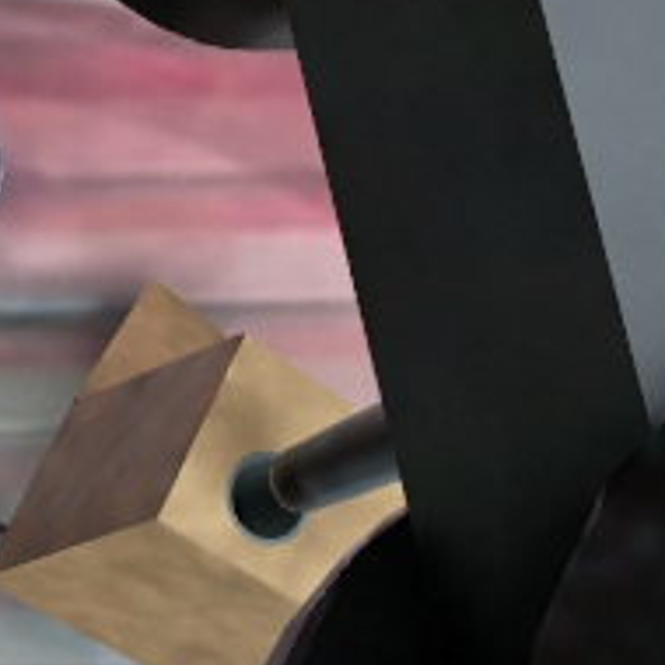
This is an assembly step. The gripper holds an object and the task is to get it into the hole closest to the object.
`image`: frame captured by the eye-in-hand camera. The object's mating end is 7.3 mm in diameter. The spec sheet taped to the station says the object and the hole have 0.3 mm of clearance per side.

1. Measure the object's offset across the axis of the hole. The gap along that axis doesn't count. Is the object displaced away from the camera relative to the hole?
No
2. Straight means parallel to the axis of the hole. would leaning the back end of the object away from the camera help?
no
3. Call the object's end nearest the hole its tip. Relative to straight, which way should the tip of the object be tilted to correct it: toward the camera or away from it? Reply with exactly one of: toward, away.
away
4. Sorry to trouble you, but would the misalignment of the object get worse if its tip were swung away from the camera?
No
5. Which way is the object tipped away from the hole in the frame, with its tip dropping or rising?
dropping
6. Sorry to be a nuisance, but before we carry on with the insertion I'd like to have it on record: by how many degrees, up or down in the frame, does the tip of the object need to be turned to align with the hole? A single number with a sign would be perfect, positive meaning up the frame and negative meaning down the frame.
+3°
